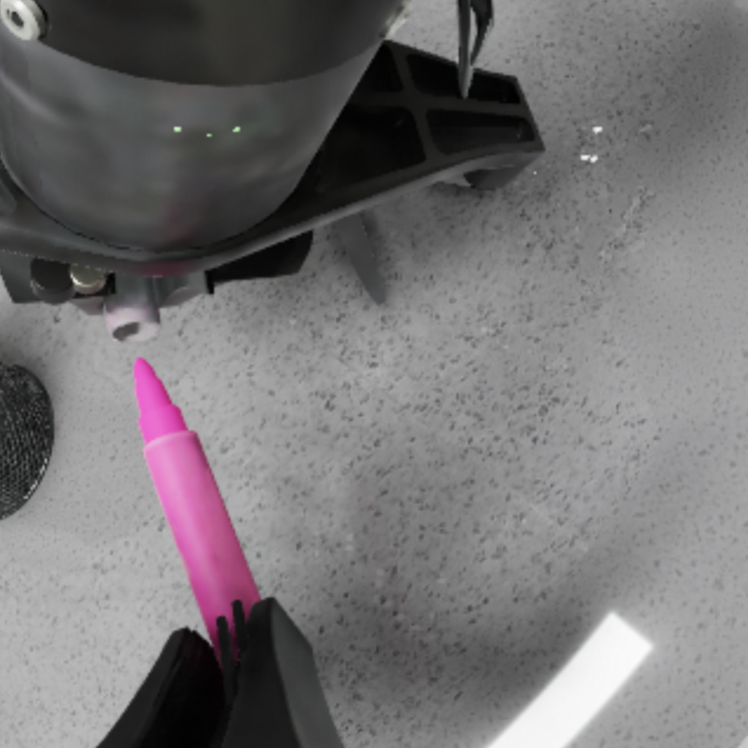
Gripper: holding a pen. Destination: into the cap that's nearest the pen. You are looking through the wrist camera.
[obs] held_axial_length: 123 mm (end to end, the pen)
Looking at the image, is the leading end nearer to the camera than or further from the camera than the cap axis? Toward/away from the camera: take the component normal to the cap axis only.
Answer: nearer
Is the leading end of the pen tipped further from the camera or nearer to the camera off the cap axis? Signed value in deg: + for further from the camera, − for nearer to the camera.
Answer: 1
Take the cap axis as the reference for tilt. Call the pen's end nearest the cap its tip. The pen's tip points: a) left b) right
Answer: a
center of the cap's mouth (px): [134, 332]
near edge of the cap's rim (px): [133, 322]
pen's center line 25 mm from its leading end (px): [168, 442]
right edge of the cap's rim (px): [156, 329]
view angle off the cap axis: 65°
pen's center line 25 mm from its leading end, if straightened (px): [151, 447]
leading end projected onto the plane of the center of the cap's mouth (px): [134, 326]
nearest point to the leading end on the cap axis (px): [138, 363]
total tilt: 11°
